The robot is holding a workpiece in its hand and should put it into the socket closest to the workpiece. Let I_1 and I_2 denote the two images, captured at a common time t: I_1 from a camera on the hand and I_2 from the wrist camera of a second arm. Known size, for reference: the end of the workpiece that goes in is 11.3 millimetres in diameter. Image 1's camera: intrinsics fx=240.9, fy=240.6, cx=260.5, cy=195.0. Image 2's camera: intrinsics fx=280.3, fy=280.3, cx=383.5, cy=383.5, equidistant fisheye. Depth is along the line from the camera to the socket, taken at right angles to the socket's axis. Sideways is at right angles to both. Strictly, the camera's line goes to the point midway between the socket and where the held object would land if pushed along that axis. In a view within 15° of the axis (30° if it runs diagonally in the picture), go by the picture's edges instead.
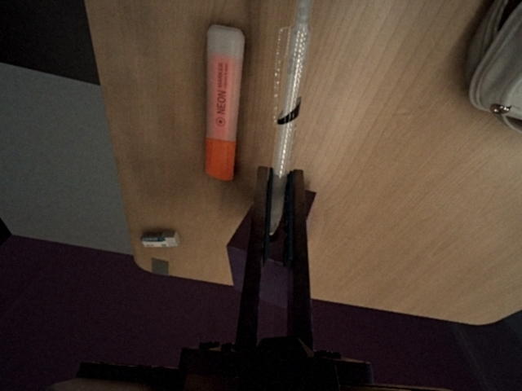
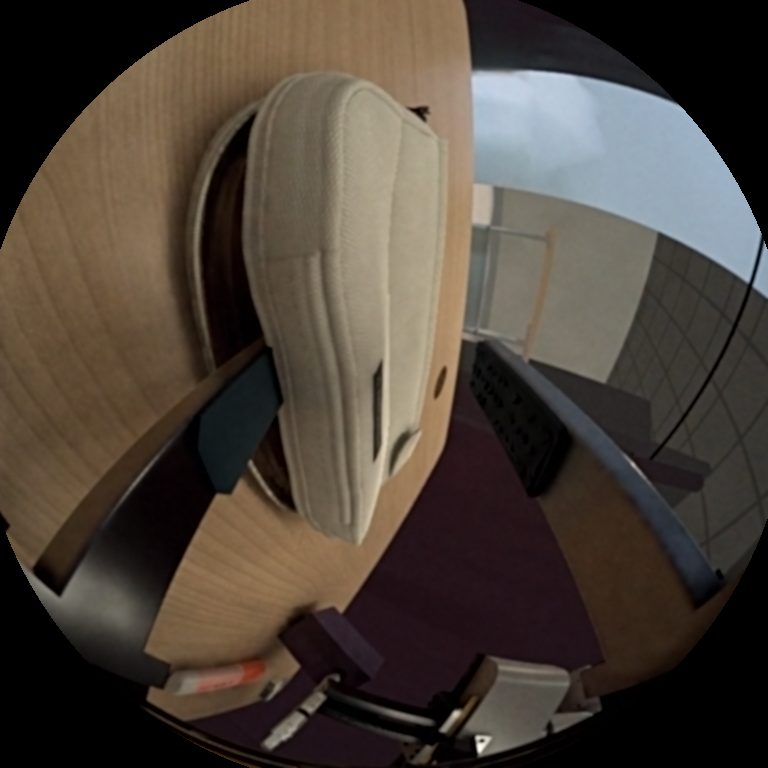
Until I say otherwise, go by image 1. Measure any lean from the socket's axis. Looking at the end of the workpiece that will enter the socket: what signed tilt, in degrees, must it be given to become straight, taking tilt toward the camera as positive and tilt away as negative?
3.2°

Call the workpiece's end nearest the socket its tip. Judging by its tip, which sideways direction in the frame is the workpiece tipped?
Left
